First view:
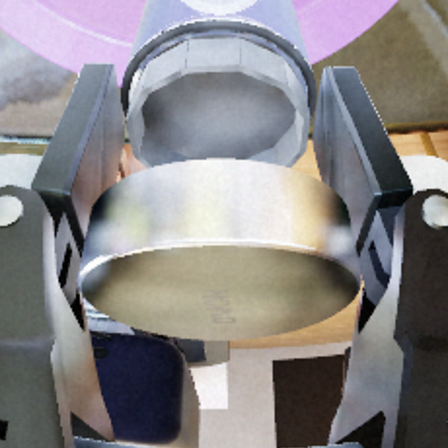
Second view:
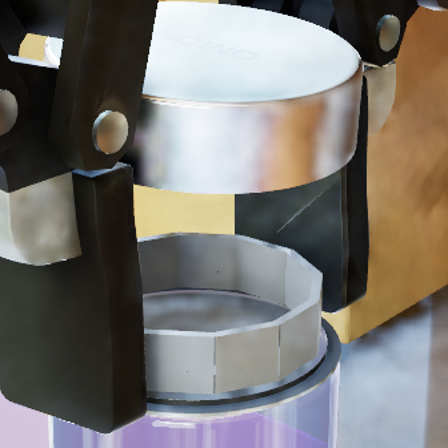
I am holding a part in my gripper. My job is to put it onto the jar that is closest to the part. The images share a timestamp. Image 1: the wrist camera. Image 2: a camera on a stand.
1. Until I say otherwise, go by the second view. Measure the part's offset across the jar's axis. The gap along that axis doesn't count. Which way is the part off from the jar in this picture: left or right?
right
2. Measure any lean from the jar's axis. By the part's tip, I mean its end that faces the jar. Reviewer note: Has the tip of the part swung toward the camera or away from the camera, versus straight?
The tip has swung 2° away from the camera.
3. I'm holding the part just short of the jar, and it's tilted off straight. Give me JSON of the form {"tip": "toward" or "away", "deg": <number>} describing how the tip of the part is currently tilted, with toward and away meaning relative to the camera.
{"tip": "away", "deg": 2}
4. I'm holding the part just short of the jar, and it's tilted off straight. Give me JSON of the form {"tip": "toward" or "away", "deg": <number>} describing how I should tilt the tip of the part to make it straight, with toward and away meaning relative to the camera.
{"tip": "toward", "deg": 2}
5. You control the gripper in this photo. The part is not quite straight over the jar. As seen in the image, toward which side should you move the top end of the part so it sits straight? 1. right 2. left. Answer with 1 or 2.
2
